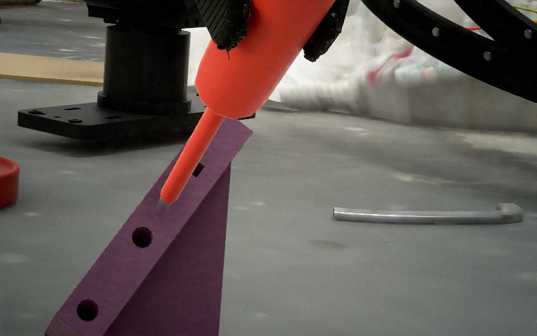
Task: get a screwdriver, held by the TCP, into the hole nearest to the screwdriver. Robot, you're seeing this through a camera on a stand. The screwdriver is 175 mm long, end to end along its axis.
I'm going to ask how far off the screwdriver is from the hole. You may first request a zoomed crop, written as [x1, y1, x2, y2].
[90, 140, 210, 260]
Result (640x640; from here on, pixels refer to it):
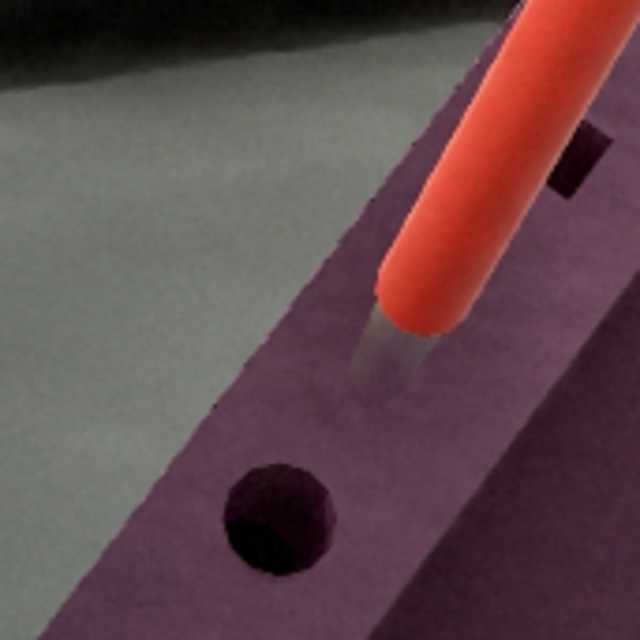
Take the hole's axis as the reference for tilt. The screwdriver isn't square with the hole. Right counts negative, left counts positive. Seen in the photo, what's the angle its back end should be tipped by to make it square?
3°
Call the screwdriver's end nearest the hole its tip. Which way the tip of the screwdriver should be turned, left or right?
It should be turned to the right.
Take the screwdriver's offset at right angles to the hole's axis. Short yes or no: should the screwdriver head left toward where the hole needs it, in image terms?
Yes
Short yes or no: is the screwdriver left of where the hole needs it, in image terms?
No
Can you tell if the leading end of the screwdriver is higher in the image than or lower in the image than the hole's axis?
Higher
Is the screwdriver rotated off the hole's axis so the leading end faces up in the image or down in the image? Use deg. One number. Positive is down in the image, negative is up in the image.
9
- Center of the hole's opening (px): (280, 519)
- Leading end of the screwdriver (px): (370, 385)
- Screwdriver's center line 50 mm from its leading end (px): (568, 34)
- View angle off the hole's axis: 16 deg
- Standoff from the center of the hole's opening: 6.2 mm
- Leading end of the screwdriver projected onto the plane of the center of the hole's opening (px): (353, 409)
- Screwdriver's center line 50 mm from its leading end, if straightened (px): (526, 166)
